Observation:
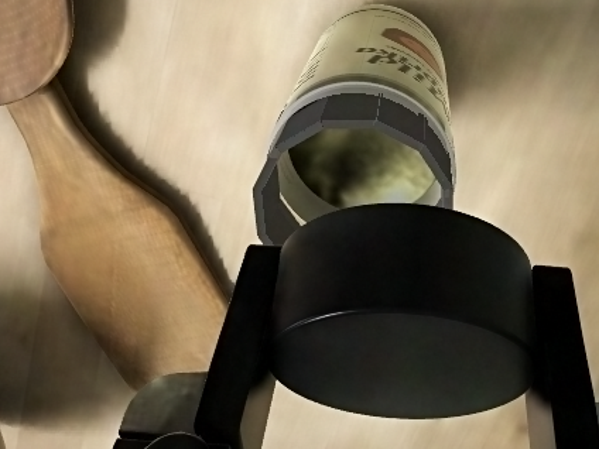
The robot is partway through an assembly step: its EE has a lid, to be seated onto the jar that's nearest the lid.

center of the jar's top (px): (353, 212)
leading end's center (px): (405, 273)
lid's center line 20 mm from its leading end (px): (401, 374)
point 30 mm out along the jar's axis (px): (337, 295)
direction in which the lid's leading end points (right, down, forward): [0.04, -0.74, 0.67]
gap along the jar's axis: 15.1 mm
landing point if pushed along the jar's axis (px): (406, 234)
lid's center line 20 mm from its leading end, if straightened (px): (402, 340)
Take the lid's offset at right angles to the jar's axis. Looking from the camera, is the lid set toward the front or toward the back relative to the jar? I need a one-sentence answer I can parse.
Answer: It is set toward the back.
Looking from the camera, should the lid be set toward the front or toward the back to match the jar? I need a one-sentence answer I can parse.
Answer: It should be set toward the front.
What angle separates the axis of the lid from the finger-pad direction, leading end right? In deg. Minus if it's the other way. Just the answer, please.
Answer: -1.6
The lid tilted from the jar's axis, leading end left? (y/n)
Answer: yes
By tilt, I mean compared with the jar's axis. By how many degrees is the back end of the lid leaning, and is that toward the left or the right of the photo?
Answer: 2.5°, toward the right.
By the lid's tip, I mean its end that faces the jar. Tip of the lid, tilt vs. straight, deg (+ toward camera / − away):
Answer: 27.2°
